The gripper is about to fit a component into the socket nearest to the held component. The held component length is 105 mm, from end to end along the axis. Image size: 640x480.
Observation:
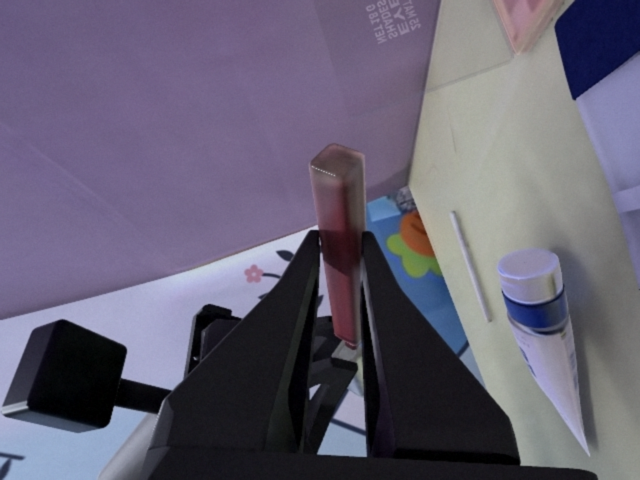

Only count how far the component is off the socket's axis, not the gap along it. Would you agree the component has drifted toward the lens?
No
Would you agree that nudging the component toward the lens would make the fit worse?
No
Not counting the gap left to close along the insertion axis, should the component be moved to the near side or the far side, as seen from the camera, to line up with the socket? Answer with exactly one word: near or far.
near
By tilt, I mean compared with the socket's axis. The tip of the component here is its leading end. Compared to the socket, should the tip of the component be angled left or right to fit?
Right.
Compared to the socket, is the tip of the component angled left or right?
Left.
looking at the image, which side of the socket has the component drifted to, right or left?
right
